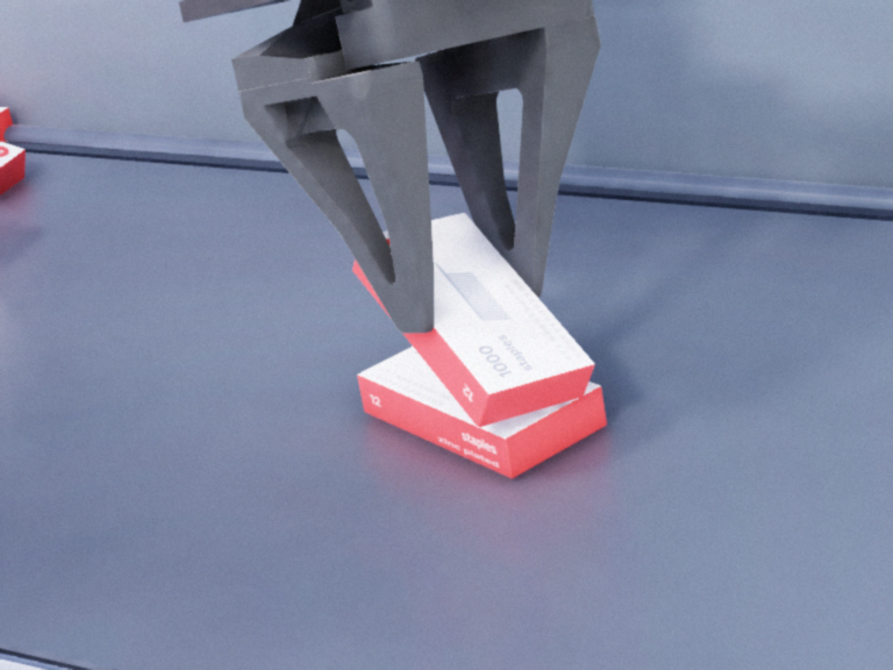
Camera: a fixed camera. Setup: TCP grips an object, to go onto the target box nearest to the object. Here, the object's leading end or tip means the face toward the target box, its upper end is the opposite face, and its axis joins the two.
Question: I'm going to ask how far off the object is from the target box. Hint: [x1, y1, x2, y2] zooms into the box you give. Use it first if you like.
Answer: [280, 90, 730, 540]
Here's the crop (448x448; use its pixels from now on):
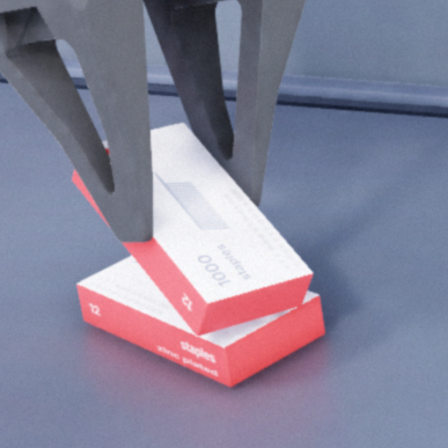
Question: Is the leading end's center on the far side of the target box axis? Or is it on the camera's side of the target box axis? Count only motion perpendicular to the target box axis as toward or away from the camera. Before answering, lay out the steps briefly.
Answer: Leading end at (185, 242), target box at (195, 288)
Gap along the axis ≈ 17.2 mm
Pushed straight on, it lands at (194, 295)
Its miss has a component of 7.1 px towards the camera
Scale that way ≈ 1.6 px/mm
Offset = 7.1 / 1.6 = 4.4 mm
Final answer: Camera's side
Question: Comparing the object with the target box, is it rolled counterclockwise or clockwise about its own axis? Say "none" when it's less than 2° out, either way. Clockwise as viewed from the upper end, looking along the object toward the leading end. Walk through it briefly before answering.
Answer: Across its leading end, its midline runs from (131, 256) to (236, 228)
Matched to the target box, that would run from (135, 261) to (232, 224)
So it's rolled about 6° clockwise
Final answer: Clockwise
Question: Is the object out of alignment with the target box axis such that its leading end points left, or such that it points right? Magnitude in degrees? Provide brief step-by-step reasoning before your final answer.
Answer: Leading end at (185, 242)
10 mm back along its center line: (193, 216)
If it were straight, that would be at (179, 210)
The difference has a component of 12.3 px right
At about 3.58 px/mm, that's 12.3 / 3.58 = 3.4 mm
Its upper end leans asin(3.4 / 10) = 20° that way, so its leading end points left
Final answer: Left, 20°
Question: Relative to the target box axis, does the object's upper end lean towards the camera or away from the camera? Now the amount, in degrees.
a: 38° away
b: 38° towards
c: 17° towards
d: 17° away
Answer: c
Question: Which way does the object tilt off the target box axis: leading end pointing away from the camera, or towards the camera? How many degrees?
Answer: Away, 17°
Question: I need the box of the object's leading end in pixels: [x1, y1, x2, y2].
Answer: [70, 154, 302, 337]
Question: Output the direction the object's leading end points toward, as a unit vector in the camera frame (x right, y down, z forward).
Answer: [-0.22, 0.73, 0.65]
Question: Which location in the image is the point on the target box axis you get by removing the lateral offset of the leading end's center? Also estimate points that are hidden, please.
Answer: (185, 235)
